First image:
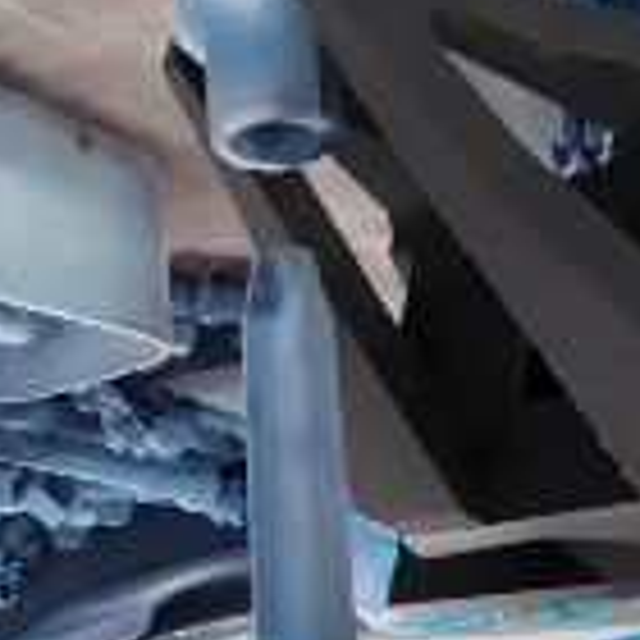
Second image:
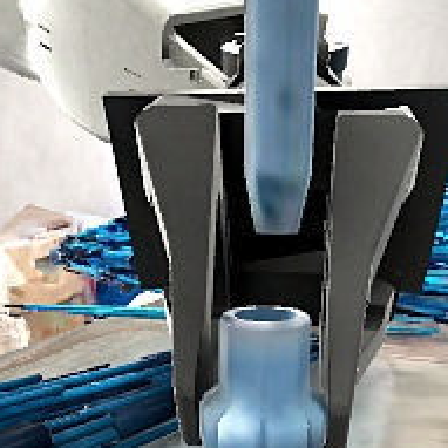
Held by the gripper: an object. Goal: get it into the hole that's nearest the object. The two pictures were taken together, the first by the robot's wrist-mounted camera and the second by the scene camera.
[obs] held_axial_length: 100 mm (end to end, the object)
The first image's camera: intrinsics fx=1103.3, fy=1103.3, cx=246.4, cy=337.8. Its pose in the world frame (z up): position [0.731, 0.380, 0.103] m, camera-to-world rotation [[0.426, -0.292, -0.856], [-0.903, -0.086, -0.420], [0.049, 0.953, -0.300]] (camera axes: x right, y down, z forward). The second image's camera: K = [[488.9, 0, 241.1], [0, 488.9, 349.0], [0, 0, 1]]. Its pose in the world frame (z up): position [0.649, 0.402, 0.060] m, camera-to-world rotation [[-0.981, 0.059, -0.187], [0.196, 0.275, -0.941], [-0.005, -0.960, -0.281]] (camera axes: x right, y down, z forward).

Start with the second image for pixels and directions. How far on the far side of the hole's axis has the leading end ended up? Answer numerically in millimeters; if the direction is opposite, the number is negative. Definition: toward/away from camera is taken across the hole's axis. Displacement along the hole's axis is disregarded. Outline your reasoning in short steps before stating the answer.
The second image: leading end at (276, 232), hole at (265, 314)
The first image: leading end at (282, 256), hole at (275, 142)
Let g be the gap along the axis, d the offset away from the second image's camera, and s the offset to the right in the second image
s ≈ 1.7 mm
In the second image it looks 13.2 mm out along the axis: 0.98 g + 0.21 d = 13.2
In the first image it looks 0.0 mm across the axis (right is positive): 0.73 d - 0.68 s = 0.0
Solving: g = 13.1 mm, d = 1.6 mm
Answer: 1.6

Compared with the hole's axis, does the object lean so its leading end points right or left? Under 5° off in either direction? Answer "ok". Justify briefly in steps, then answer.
Leading end at (276, 232)
20 mm back along its center line: (280, 96)
If it were straight, that would be at (278, 95)
The difference has a component of 1.4 px right
At about 6.68 px/mm, that's 1.4 / 6.68 = 0.2 mm
Its rear end leans asin(0.2 / 20) = 1° that way, so its leading end points left
Answer: ok
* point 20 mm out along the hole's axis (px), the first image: (285, 305)
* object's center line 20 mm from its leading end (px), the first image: (293, 427)
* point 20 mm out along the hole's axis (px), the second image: (266, 188)
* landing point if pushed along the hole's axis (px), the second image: (275, 312)
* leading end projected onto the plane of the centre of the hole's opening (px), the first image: (276, 152)
